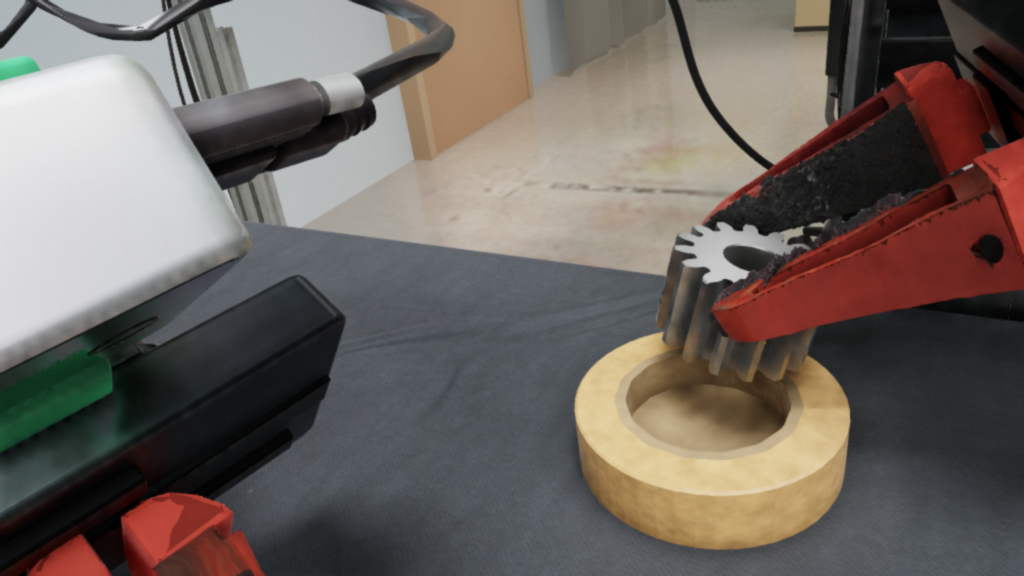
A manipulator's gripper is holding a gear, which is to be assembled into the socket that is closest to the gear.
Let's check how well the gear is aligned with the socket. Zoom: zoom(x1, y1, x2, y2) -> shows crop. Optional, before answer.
zoom(520, 166, 930, 576)
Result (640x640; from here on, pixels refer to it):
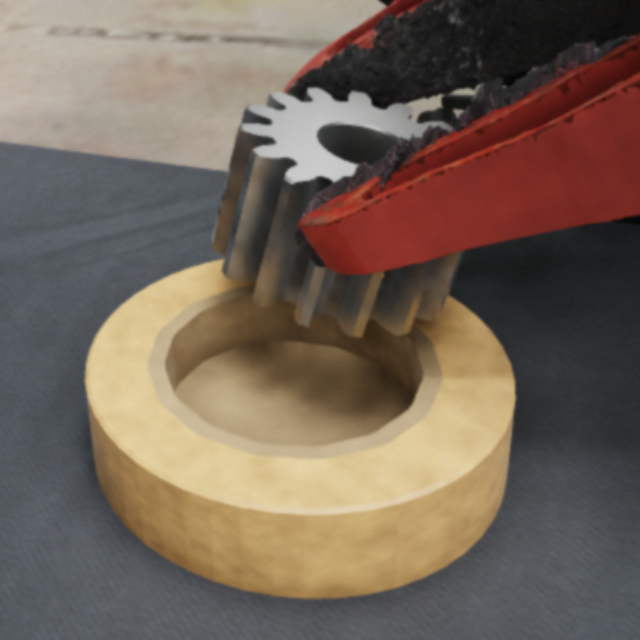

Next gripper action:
Tilt the gear's top 13° left, pivoting on its lower end. Shift the gear 6.3 mm left and 16.0 mm closer to the camera. Then push it straight in.
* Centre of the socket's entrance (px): [290, 361]
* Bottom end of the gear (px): [327, 264]
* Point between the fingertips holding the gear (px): [308, 185]
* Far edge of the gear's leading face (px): [326, 205]
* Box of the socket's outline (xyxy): [166, 291, 423, 445]
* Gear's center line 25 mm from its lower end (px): [363, 145]
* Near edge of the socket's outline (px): [288, 446]
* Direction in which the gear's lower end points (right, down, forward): [-0.09, 0.84, 0.53]
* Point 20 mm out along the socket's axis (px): [289, 266]
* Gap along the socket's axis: 10.1 mm
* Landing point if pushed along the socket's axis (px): [326, 309]
